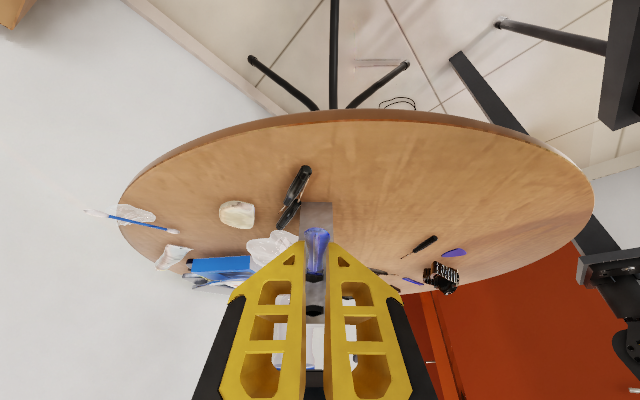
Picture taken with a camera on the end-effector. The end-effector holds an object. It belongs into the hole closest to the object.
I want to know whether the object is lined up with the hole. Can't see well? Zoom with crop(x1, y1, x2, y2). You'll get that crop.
crop(260, 210, 360, 310)
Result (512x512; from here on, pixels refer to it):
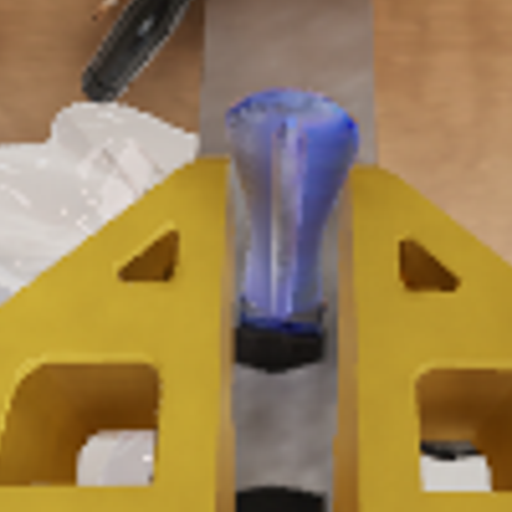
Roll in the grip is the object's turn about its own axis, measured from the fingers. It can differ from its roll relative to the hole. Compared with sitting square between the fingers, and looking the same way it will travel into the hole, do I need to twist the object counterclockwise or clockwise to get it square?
counterclockwise
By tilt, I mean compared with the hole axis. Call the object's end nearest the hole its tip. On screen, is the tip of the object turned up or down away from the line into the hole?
up
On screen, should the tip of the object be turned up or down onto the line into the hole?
down
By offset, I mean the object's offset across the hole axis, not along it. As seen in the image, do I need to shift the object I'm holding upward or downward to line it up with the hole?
downward
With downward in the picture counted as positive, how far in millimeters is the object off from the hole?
-2.9 mm
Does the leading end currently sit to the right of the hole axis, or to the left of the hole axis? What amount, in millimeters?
0.8 mm right
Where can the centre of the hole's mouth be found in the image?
(274, 347)
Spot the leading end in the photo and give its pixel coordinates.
(280, 323)
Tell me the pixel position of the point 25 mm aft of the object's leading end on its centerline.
(283, 282)
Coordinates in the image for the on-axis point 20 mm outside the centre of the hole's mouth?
(275, 307)
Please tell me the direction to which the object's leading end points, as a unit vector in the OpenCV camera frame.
[-0.03, 0.50, 0.87]
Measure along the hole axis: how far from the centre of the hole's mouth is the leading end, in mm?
Hard to tell from nearly end-on: about 0 to 12 mm. A side view would help.
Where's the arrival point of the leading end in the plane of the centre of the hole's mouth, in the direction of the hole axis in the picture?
(280, 325)
